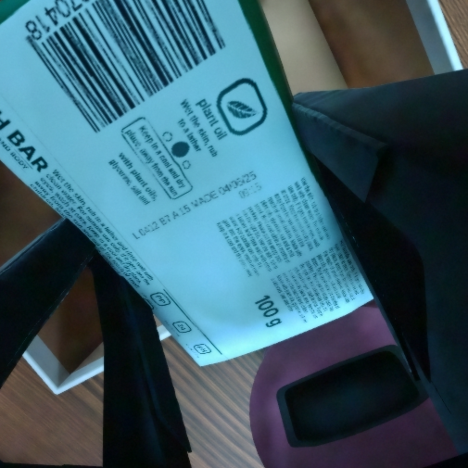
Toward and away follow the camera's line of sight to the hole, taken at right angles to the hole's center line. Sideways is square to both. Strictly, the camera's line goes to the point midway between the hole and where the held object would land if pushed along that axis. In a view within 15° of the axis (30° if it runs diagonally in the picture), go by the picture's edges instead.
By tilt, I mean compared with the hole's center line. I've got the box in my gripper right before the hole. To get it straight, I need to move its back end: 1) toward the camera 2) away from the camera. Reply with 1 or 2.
1
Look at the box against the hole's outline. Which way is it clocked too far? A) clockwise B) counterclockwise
A
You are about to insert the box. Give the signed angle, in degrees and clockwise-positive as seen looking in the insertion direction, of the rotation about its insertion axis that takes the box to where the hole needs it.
-4°
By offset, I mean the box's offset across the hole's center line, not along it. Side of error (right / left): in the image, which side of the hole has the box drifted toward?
Left
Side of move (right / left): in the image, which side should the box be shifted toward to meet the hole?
Right
